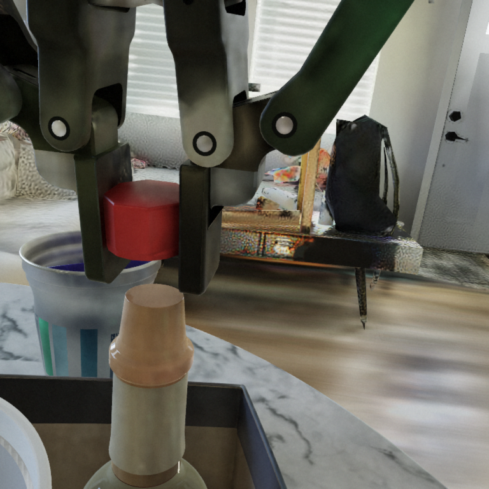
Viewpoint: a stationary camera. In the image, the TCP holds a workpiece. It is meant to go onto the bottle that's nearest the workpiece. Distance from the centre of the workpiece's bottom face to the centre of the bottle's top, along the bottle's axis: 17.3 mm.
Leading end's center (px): (149, 242)
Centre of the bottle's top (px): (154, 294)
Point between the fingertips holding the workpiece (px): (154, 273)
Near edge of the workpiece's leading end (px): (148, 261)
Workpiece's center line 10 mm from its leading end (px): (148, 209)
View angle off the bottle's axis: 66°
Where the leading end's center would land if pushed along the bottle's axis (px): (146, 297)
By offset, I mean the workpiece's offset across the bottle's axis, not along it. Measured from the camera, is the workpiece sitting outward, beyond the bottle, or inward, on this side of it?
Inward
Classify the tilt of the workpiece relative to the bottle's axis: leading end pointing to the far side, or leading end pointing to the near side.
Far side
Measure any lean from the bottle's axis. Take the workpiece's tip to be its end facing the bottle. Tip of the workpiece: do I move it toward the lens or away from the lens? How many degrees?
Toward the lens, 7°
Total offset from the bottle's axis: 3.1 mm
